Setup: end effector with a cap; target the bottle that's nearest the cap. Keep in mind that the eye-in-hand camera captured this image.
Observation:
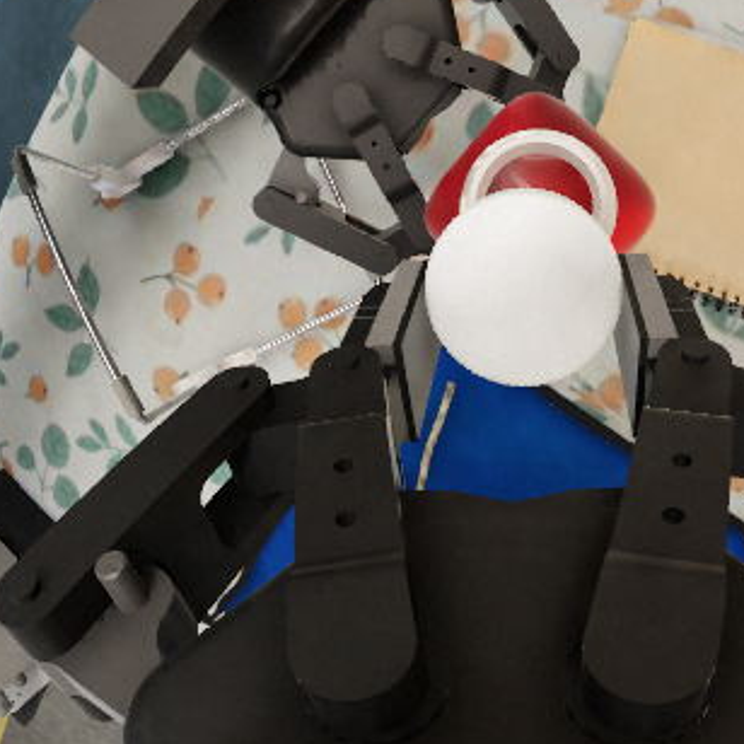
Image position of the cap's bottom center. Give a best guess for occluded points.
(525, 278)
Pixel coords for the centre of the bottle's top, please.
(538, 203)
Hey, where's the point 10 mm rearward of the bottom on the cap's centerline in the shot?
(524, 286)
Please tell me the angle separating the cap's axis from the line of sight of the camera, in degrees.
10
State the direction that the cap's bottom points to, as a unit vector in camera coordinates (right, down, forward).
[0.02, -0.22, 0.98]
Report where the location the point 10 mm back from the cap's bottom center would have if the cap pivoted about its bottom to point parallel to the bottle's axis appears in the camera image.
(523, 281)
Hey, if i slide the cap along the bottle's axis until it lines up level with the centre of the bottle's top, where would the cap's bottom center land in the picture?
(526, 277)
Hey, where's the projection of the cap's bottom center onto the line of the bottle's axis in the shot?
(537, 202)
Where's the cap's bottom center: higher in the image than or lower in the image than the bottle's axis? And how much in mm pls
17.1 mm lower
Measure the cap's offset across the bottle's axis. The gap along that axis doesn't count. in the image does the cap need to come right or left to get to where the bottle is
right
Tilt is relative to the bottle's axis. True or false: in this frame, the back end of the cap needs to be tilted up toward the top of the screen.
True
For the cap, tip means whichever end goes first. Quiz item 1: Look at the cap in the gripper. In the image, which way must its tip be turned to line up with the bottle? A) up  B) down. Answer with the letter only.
B
